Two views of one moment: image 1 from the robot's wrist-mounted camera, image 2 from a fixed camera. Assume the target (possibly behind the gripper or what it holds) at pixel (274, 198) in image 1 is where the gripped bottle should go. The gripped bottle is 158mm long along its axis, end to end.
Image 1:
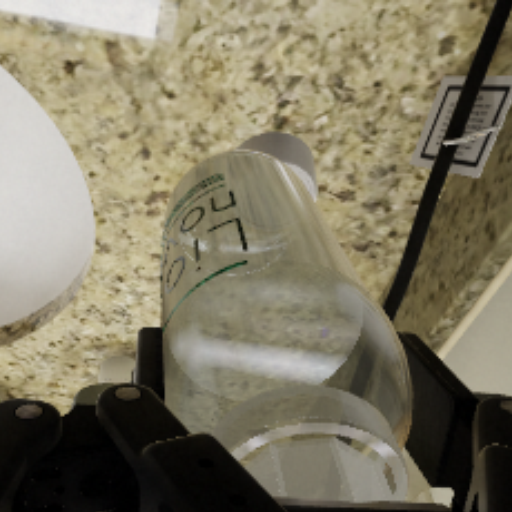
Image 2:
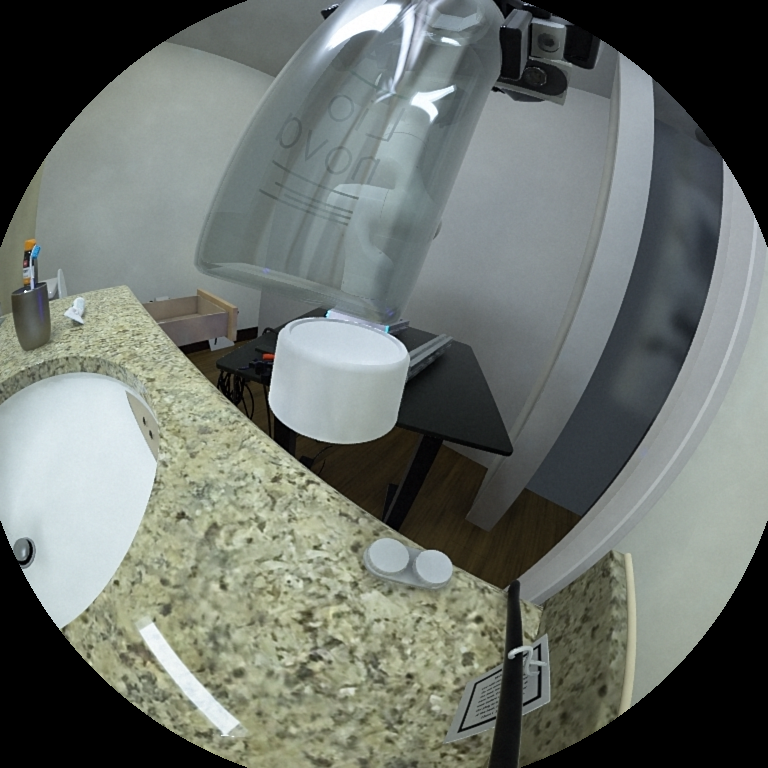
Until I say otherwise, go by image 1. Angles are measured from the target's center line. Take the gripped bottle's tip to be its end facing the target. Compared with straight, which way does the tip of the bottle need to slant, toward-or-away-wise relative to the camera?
Toward the camera
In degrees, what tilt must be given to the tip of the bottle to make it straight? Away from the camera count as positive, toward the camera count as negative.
-12.5°
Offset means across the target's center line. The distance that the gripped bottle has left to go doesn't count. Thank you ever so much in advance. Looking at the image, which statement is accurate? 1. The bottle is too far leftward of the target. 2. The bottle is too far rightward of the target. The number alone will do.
1
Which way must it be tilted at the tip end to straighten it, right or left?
right
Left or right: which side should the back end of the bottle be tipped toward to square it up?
Left
